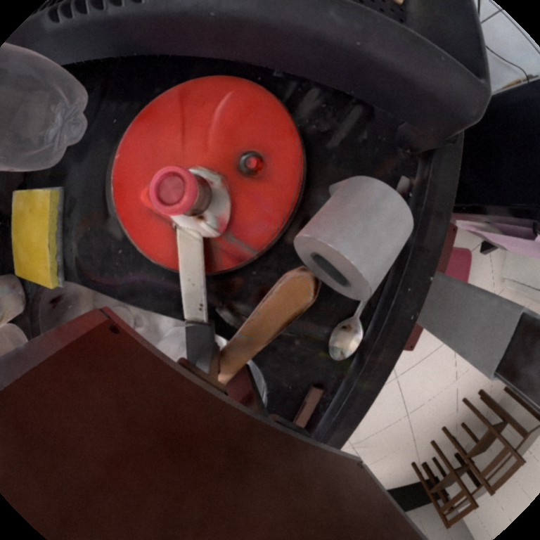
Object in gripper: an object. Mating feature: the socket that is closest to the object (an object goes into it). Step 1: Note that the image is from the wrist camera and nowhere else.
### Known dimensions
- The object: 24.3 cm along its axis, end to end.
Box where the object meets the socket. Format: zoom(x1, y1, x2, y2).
zoom(200, 180, 390, 370)
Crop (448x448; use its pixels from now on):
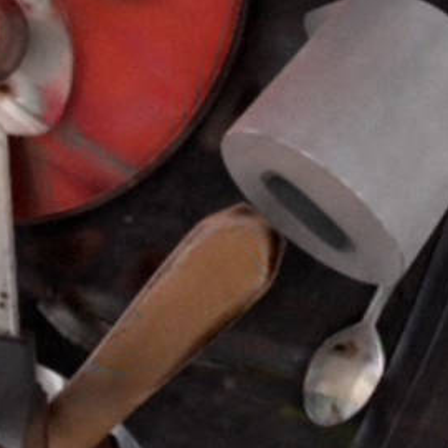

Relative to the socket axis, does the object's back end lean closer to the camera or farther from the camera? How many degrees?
Farther, 14°

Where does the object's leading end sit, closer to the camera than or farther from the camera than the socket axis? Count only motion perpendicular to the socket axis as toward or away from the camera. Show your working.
Leading end at (266, 219), socket at (307, 213)
Gap along the axis ≈ 5.6 mm
Pushed straight in, it lands at (278, 205)
Its miss has a component of 12.6 px farther from the camera
Scale that way ≈ 1.17 px/mm
Offset = 12.6 / 1.17 = 10.8 mm
=> Farther
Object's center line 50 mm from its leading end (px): (149, 345)
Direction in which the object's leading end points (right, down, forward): [0.67, -0.74, -0.07]
